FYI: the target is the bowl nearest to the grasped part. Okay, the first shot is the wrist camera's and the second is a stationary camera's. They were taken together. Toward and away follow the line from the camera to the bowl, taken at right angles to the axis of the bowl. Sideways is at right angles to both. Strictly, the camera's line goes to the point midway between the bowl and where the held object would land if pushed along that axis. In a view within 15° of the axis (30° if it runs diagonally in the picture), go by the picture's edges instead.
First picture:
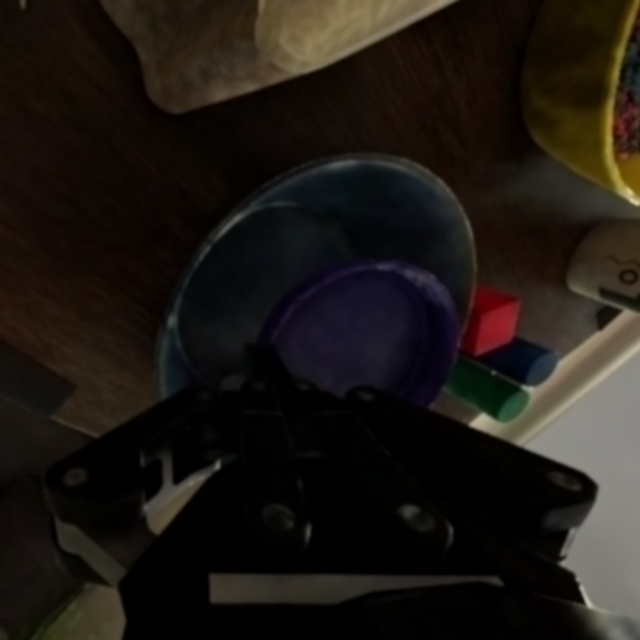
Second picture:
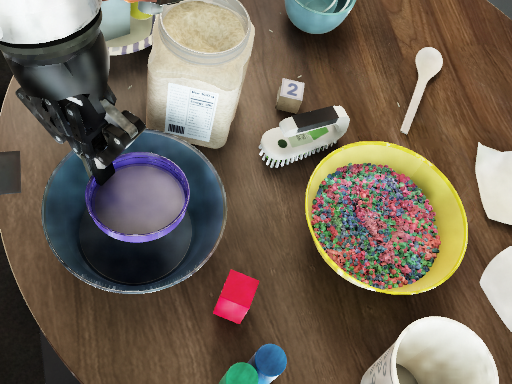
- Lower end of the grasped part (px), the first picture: (342, 355)
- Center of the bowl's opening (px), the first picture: (326, 350)
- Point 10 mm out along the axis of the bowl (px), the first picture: (339, 359)
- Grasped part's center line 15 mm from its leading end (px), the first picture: (360, 369)
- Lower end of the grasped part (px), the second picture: (139, 201)
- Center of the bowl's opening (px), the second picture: (136, 205)
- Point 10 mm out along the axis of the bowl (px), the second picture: (136, 201)
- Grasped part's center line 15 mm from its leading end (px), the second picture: (138, 192)
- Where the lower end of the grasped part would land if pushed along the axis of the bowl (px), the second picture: (139, 205)
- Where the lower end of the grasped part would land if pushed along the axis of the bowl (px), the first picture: (330, 346)
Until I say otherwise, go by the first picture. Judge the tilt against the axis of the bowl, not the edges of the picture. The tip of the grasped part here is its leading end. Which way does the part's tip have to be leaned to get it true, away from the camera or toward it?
Toward
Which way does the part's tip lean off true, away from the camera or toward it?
Away
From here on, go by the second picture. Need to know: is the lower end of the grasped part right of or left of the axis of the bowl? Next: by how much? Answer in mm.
Right, 2.6 mm
